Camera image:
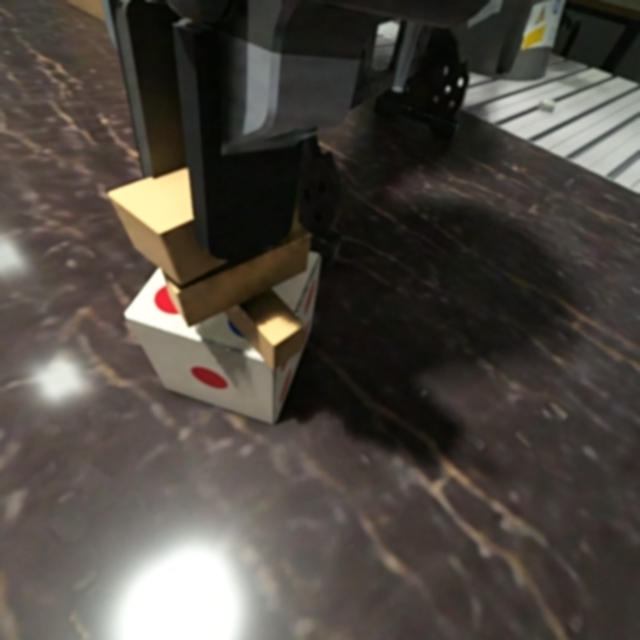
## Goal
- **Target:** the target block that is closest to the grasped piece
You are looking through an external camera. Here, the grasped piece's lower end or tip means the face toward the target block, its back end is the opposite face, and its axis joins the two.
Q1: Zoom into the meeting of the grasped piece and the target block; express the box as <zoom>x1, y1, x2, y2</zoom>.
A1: <zoom>70, 100, 390, 420</zoom>
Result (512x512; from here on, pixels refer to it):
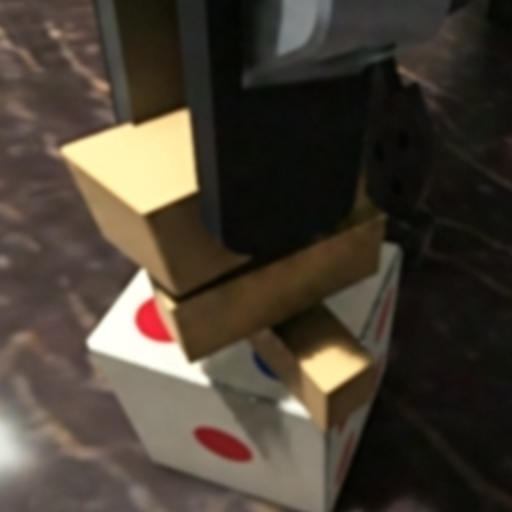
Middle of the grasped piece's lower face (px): [241, 216]
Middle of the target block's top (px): [271, 234]
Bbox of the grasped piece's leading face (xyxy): [107, 154, 360, 295]
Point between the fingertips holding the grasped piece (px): [238, 192]
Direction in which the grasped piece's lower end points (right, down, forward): [-0.05, 0.59, 0.80]
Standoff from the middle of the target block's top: 6 mm
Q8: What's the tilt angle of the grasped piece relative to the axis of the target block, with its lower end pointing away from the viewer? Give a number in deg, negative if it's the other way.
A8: 0
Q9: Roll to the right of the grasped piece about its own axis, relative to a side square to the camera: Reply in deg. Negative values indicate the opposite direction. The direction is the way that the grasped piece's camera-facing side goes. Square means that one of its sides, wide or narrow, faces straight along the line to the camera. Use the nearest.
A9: 25
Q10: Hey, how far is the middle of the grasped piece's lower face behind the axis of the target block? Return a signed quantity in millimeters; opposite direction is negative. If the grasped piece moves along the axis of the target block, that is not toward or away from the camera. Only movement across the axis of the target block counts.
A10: -2
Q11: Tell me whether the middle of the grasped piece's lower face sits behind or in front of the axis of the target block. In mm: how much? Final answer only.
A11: In front, 2 mm
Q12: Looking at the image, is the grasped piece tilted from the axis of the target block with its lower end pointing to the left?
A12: No
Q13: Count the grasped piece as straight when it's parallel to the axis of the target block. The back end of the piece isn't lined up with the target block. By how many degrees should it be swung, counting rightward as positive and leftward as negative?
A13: +3°
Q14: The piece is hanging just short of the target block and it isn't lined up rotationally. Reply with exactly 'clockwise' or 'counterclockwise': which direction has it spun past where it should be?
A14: counterclockwise
